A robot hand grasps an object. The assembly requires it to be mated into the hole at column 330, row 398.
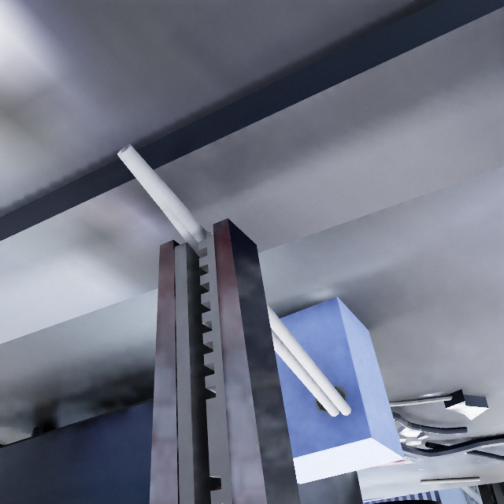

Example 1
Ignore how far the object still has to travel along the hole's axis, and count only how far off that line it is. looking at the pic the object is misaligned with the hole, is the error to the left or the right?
to the right
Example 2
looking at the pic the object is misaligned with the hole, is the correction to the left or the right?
to the left
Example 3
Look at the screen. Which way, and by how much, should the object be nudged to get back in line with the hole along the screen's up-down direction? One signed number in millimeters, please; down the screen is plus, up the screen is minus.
-6.8 mm
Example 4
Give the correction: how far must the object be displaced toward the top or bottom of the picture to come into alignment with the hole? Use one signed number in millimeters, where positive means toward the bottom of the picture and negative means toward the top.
-6.8 mm
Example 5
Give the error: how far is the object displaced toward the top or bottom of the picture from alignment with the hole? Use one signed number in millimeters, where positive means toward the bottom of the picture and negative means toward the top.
+6.8 mm
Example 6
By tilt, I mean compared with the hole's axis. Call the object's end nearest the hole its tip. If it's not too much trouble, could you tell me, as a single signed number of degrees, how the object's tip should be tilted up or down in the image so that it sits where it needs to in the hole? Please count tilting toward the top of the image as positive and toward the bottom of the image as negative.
+14°
